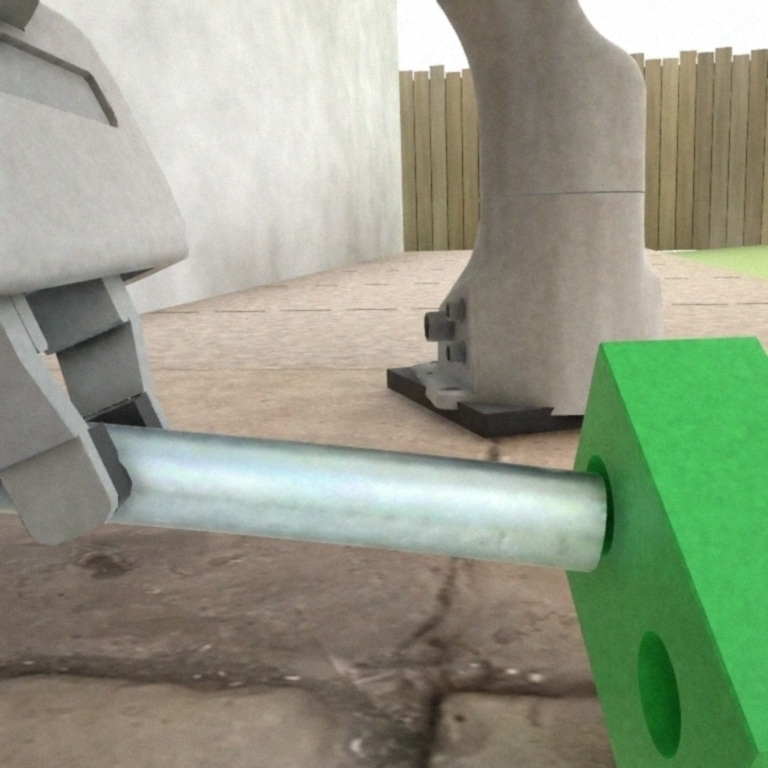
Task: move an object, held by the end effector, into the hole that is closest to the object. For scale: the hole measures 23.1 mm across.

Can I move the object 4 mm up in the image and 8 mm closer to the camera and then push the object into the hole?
Not yet. That move goes the wrong way. Swing the object's rear end 8.4° down in the image and 2.6° closer to the camera, pivoting on its leading end. Shift the object 4 mm up in the image and 8 mm farther from the camera. Then guide it straight in.
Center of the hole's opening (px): (598, 505)
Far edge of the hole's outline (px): (585, 506)
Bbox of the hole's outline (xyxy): [584, 455, 614, 556]
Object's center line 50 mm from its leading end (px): (368, 499)
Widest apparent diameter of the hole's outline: 102 px
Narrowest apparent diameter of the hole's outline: 28 px
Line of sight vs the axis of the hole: 74.2°
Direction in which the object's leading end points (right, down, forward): [1.00, 0.10, -0.01]
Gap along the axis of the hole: 3 mm
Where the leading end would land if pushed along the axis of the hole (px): (610, 521)
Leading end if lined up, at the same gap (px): (585, 505)
